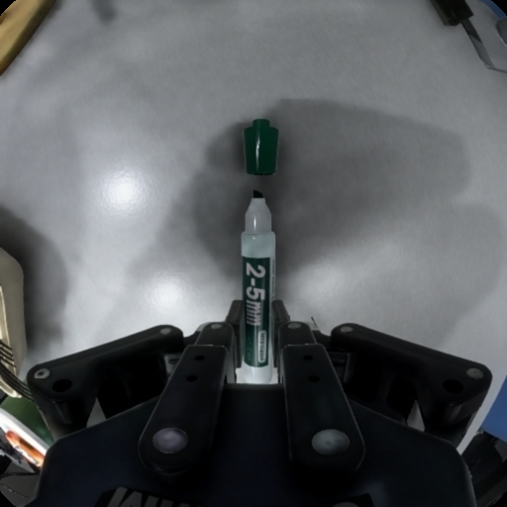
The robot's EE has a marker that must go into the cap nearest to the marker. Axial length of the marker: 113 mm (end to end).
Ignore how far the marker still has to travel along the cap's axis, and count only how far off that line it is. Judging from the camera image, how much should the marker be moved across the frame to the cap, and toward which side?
2.3 mm toward the right
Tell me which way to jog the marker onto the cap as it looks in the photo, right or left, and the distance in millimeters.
Right, 2.3 millimeters
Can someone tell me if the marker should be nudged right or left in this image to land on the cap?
It should be nudged right.
